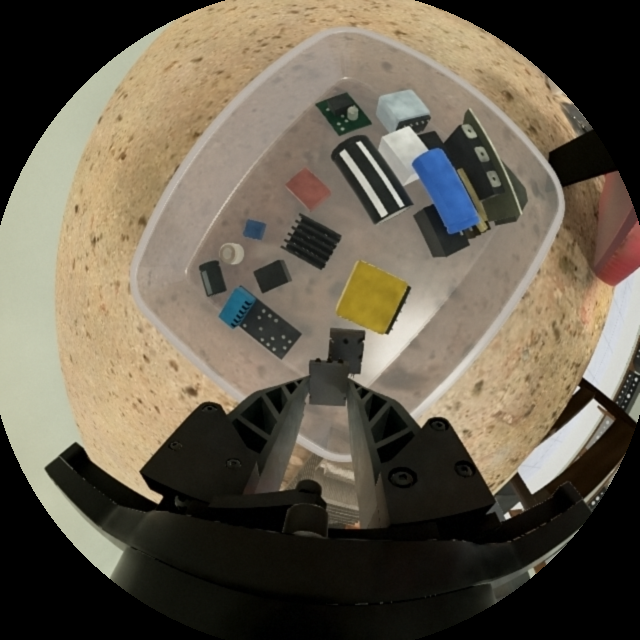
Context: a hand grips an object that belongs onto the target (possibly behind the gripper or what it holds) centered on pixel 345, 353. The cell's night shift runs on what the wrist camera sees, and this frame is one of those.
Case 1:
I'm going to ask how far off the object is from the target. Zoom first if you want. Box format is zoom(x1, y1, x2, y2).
zoom(280, 280, 420, 420)
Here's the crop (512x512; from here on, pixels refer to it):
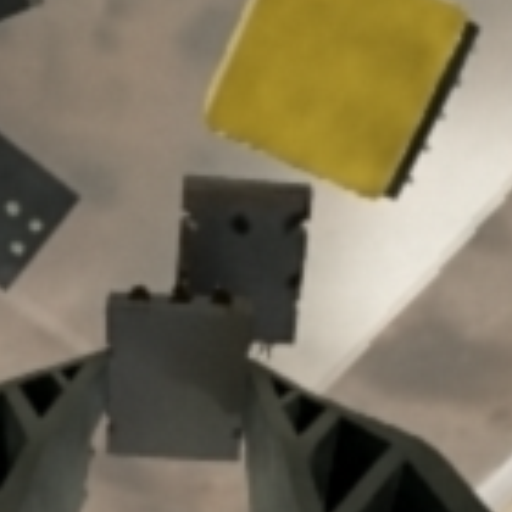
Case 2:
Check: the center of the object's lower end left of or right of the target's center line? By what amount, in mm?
left, 8.1 mm
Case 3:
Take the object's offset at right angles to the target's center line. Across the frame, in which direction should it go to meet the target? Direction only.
right
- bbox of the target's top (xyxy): [170, 181, 314, 347]
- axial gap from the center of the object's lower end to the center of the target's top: 13.1 mm
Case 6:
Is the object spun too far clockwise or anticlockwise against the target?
anticlockwise
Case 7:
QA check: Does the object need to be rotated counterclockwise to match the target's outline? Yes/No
No
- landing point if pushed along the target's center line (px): (183, 331)
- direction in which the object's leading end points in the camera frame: [0.09, -0.32, 0.94]
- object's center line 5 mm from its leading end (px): (176, 390)
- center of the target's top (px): (240, 267)
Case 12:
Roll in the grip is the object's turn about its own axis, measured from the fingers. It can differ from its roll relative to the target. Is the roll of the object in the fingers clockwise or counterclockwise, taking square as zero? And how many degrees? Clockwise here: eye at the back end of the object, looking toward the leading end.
counterclockwise, 1 degree
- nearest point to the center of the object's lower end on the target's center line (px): (240, 302)
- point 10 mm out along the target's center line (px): (240, 293)
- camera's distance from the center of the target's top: 12.9 cm
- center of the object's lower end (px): (177, 371)
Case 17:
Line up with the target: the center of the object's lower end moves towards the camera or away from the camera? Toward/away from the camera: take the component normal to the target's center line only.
towards
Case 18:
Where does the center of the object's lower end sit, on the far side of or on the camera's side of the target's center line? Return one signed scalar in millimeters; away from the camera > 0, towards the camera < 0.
11.4
